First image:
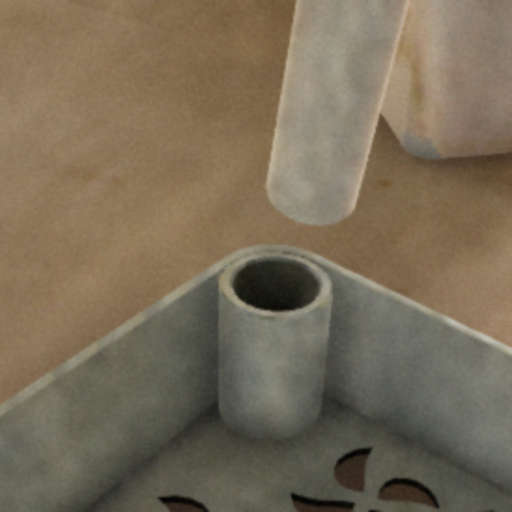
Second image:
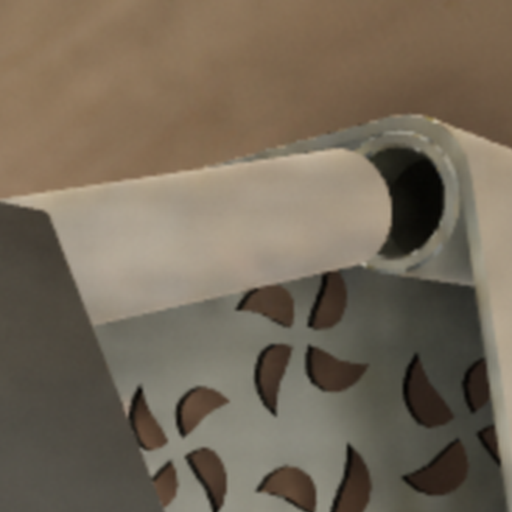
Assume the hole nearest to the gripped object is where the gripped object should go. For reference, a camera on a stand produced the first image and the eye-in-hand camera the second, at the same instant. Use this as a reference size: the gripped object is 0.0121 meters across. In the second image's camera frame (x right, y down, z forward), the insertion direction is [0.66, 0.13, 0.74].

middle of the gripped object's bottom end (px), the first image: (311,194)
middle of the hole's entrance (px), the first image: (276,283)
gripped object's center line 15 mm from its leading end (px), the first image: (329,110)
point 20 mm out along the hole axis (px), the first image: (282,164)
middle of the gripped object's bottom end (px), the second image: (344,207)
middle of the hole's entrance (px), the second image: (393,201)
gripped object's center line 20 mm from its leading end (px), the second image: (218,231)
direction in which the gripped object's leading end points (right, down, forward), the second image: [0.72, -0.09, 0.69]
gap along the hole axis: 15.3 mm
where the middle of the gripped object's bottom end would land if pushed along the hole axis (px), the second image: (419,222)
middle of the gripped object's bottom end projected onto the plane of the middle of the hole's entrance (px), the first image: (305,282)
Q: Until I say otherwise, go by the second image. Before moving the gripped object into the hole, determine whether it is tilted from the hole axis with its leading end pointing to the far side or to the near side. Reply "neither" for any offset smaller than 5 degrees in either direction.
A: neither
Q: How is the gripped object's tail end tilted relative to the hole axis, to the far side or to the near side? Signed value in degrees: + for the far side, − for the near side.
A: 2.3
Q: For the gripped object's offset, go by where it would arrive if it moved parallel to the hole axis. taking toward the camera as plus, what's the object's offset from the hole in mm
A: +3.8 mm
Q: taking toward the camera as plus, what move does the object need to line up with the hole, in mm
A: -3.8 mm
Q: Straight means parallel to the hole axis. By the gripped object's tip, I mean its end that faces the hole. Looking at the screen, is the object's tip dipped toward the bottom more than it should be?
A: No
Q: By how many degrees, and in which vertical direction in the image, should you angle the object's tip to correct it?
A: 13.3° down
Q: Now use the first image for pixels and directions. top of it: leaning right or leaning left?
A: right
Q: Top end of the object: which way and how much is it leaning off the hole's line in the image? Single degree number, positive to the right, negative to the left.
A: 5.4°
